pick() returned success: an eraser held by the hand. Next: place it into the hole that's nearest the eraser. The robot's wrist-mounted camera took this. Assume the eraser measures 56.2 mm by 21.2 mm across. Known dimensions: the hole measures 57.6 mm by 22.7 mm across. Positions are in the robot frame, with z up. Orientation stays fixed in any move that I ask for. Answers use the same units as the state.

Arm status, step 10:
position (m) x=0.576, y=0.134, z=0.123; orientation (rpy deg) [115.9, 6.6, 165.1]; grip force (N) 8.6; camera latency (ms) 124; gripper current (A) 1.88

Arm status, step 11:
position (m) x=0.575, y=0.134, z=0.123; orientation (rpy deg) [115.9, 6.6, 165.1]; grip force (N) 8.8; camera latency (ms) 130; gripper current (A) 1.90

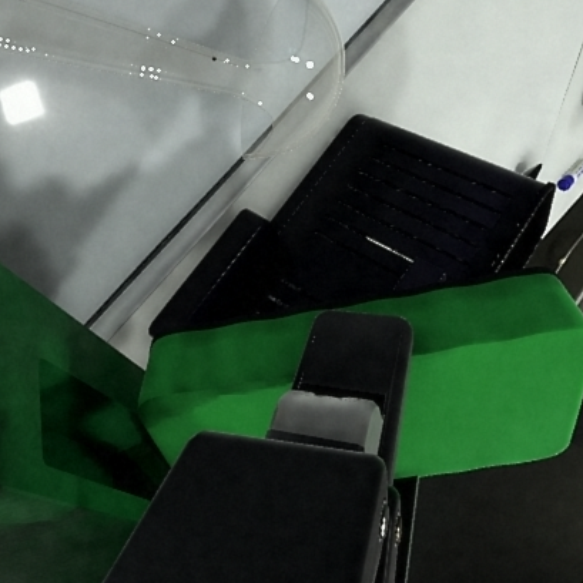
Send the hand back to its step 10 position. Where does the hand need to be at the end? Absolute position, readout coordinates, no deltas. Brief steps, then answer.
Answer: Now at x=0.575, y=0.134, z=0.123
Move by x=0.001, y=0.000, z=0.000
x: 0.575 + 0.001 = 0.576
y: 0.134 + 0.000 = 0.134
z: 0.123 + 0.000 = 0.123
Answer: x=0.576, y=0.134, z=0.123
